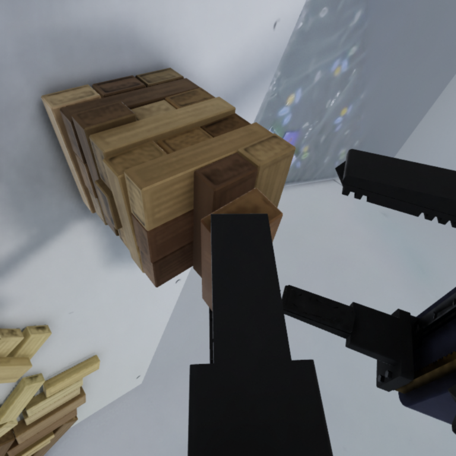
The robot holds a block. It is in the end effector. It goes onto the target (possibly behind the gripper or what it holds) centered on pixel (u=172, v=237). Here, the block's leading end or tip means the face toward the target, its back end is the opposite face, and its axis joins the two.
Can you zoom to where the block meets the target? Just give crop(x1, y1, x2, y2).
crop(100, 140, 300, 340)
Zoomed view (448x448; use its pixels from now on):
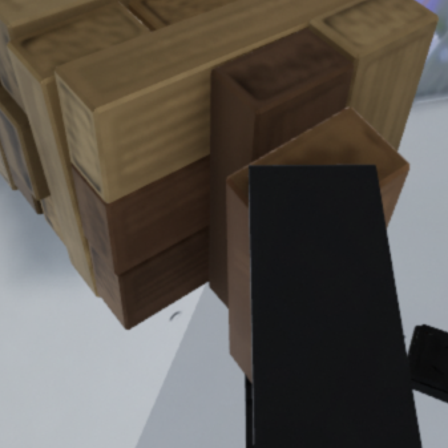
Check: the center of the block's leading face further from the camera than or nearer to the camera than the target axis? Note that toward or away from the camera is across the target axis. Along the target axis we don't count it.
nearer
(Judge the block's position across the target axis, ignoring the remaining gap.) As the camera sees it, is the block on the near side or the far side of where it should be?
the near side
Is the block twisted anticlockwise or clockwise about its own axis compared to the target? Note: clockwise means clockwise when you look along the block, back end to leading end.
anticlockwise
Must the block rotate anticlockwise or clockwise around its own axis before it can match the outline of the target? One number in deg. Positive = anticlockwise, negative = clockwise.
-7
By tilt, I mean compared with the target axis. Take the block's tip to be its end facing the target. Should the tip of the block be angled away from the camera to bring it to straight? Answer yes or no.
yes
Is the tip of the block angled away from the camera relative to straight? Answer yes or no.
no
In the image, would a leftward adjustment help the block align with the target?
Yes
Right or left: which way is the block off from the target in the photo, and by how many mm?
Right, 11.2 mm
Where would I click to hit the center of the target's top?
[162, 218]
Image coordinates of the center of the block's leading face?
[277, 252]
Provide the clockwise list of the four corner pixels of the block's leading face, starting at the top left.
[223, 176], [350, 102], [308, 295], [227, 352]
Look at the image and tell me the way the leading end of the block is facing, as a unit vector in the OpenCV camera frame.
[-0.61, -0.69, 0.39]
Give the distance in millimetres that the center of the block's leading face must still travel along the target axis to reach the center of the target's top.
23.0 mm
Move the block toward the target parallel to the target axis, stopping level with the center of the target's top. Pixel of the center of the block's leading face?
[201, 173]
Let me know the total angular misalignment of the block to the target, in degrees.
5 deg
